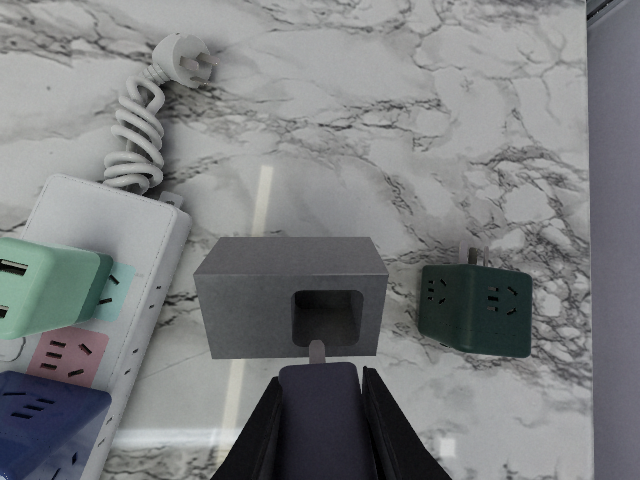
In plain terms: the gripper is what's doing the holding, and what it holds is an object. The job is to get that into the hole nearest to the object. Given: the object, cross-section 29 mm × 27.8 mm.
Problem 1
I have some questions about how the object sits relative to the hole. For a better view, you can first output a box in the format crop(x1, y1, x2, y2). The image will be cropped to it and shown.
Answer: crop(170, 160, 490, 480)
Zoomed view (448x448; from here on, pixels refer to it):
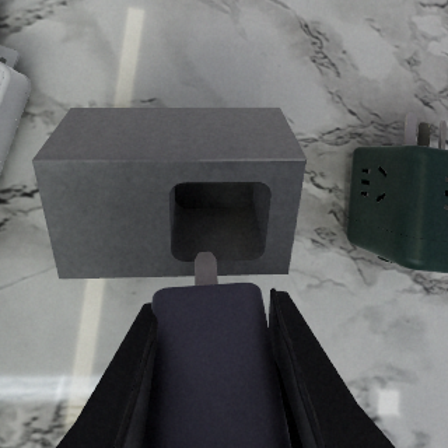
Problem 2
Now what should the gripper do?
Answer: Tilt the object's rear end 4° to the near side, pivoting on its leading end. Roll it 3° clockwise, as seen from its rear end. Shift the object 5 mm right and 6 mm to the near side. Then push it straight in.
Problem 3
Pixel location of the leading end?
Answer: (205, 267)
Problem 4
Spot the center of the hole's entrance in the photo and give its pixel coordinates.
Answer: (219, 224)
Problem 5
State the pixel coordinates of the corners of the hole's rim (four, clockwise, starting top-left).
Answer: (168, 182), (272, 181), (263, 260), (171, 262)
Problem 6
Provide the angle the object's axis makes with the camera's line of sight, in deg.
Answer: 52°
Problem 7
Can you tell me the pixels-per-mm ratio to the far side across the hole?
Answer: 2.3
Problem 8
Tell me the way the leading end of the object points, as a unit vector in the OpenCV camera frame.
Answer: [-0.05, -0.48, 0.87]
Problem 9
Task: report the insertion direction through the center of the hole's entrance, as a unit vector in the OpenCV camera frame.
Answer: [-0.04, -0.43, 0.90]
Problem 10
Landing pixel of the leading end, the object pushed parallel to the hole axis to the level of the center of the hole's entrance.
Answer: (204, 239)
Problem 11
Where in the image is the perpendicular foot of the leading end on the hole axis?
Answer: (221, 251)
